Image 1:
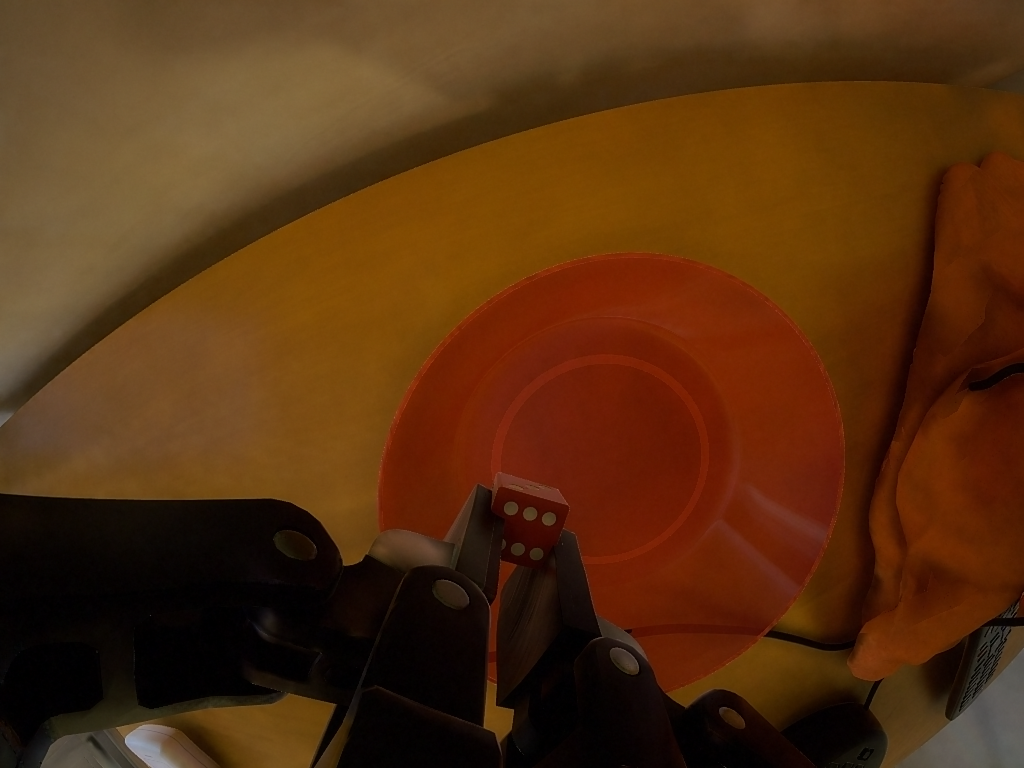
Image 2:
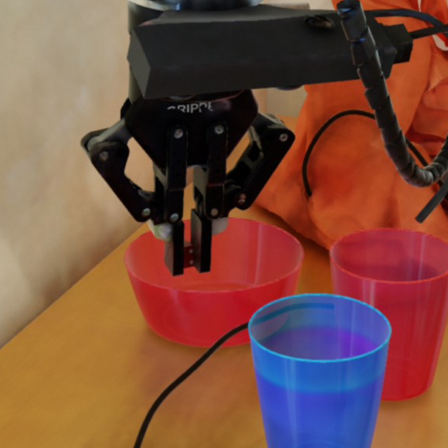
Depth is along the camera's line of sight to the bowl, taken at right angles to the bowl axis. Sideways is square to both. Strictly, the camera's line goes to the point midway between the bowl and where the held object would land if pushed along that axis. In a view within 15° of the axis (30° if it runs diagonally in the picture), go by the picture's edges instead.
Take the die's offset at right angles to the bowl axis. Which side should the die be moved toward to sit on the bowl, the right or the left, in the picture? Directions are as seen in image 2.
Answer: right
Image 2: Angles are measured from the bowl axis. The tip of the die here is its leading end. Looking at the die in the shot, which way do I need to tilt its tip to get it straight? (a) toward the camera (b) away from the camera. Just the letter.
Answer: b
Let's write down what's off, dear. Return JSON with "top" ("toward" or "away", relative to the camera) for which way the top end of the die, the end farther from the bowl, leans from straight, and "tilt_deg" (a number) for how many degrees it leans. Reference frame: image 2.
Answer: {"top": "away", "tilt_deg": 6}
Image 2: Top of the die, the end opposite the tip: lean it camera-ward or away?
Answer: Camera-ward
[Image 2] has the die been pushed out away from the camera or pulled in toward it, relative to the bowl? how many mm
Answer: pulled in toward the camera, 18.5 mm
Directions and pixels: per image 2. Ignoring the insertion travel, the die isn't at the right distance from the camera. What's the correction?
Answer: Move it farther from the camera.
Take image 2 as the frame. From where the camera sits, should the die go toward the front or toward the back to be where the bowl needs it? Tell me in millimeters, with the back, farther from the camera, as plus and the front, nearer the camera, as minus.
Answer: +18.5 mm
